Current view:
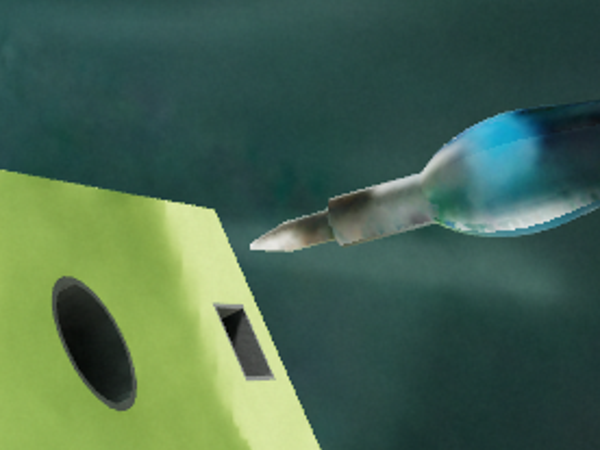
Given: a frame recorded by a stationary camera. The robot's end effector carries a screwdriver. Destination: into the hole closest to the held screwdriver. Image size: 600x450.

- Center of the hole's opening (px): [95, 342]
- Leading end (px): [251, 246]
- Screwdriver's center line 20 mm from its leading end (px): [404, 205]
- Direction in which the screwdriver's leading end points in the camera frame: [-0.89, 0.26, 0.38]
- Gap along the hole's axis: 25 mm
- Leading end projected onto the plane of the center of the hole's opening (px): [85, 332]
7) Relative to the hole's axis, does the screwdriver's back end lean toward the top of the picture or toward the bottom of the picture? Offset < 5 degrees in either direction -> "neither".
Down
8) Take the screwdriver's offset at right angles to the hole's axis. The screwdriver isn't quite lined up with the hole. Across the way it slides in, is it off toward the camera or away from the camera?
toward
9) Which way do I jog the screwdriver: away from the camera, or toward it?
away
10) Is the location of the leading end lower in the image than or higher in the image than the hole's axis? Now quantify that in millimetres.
2 mm higher
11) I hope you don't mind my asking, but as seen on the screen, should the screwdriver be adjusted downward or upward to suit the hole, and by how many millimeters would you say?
Downward, 2 mm
